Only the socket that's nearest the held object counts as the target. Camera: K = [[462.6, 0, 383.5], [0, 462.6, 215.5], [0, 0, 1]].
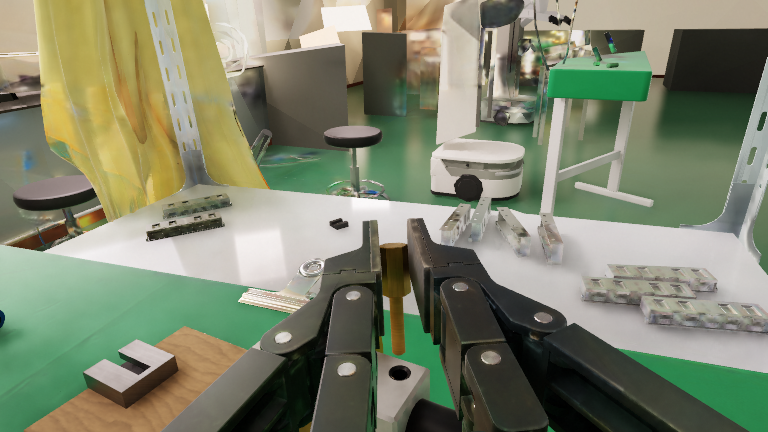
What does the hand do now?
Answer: Swing the held object's rear end 15° to the near side, pivoting on its lower end. Shift the held object 9.2 mm to the near side. Then guide it straight in.

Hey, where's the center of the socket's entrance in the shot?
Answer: (399, 372)

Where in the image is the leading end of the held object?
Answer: (398, 353)

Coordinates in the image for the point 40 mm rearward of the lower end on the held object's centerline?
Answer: (393, 247)

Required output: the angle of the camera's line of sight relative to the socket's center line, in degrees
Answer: 49°

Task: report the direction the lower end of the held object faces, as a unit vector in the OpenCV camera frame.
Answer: [0.05, 0.99, 0.12]

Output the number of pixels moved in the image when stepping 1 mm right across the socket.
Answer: 2.8

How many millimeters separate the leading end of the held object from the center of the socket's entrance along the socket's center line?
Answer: 1.0 mm

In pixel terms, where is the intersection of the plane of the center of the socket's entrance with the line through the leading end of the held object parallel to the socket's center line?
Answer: (399, 355)

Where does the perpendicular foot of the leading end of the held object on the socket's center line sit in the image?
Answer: (399, 370)
